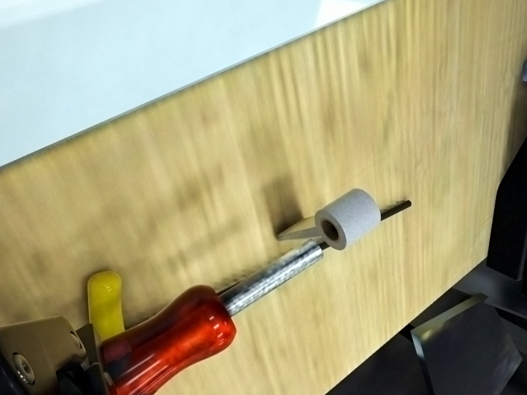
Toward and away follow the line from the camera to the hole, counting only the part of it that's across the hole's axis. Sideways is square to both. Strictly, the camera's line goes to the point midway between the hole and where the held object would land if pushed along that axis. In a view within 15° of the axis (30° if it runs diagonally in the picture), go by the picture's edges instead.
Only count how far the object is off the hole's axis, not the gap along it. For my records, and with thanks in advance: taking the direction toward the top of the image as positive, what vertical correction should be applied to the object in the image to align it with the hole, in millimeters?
+3.3 mm
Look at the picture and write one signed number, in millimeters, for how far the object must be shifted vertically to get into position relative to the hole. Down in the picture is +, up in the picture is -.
-3.3 mm
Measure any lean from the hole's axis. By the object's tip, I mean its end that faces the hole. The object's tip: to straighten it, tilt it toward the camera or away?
Away, by 7°.
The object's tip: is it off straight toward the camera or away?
Toward, by 7°.
